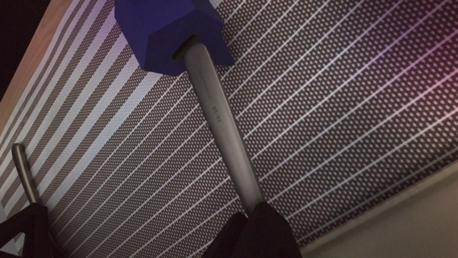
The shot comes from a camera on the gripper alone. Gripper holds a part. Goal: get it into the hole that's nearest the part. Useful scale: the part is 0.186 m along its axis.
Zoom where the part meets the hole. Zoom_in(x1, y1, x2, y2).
zoom_in(100, 0, 320, 220)
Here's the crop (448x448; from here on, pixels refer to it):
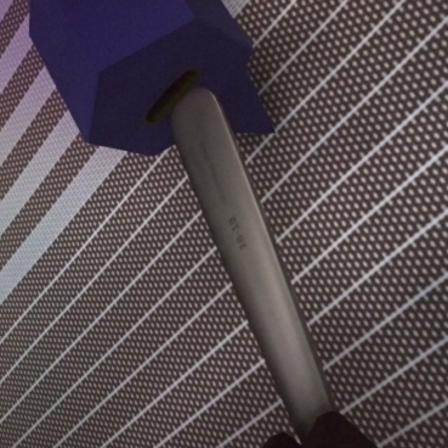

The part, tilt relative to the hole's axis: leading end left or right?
Right

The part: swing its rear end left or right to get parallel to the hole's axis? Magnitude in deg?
Right, 8°

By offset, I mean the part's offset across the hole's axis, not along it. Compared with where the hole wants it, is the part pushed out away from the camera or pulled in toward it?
Pulled in

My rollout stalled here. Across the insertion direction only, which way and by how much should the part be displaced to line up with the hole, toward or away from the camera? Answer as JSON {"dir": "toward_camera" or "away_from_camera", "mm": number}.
{"dir": "away_from_camera", "mm": 8.2}
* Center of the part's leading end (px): (186, 95)
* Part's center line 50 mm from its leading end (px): (274, 311)
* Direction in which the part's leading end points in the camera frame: [-0.36, -0.88, 0.29]
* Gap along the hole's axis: 7.2 mm
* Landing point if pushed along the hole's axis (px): (170, 70)
